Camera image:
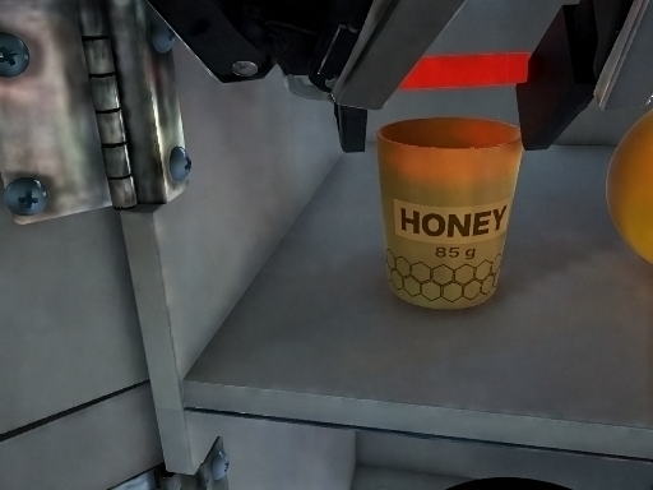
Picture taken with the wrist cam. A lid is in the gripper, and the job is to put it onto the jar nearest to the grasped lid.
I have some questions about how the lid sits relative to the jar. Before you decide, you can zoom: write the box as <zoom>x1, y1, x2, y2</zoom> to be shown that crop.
<zoom>300, 0, 610, 310</zoom>
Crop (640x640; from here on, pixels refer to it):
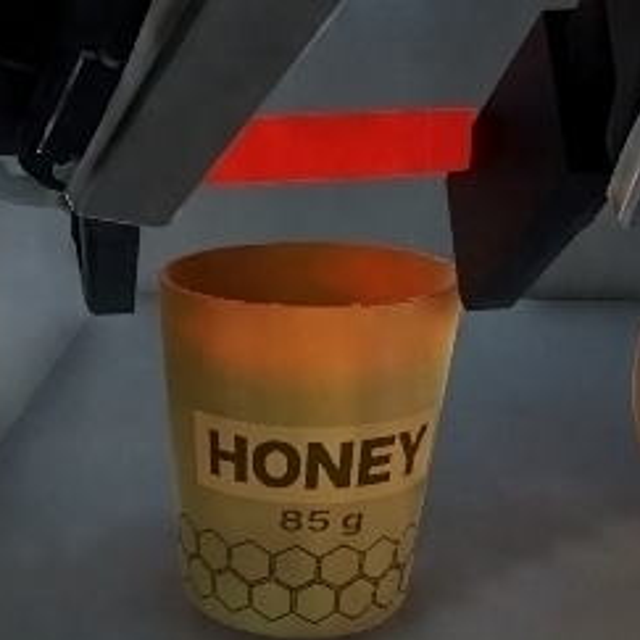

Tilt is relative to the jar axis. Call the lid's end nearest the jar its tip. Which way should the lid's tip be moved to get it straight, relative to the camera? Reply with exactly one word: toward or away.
away

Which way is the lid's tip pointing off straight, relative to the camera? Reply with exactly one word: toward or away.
toward

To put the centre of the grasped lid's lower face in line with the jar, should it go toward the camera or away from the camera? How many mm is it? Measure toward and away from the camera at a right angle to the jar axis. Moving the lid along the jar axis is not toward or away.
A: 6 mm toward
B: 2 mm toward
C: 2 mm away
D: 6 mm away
D

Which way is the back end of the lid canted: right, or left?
It's canted left.

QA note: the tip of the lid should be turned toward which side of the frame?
Left

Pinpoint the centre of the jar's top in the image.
(307, 270)

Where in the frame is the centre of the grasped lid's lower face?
(285, 175)

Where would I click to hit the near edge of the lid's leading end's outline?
(282, 182)

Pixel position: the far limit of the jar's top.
(307, 240)

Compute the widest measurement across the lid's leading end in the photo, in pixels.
365 px

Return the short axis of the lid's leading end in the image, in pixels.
14 px

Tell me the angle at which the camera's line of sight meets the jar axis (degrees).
78°

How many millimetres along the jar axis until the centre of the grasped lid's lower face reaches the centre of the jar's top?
15 mm

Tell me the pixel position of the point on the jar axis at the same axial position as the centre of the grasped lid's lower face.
(312, 169)

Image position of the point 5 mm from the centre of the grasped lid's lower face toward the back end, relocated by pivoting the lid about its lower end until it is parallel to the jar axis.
(287, 138)

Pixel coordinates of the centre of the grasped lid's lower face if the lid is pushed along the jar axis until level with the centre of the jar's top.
(281, 278)
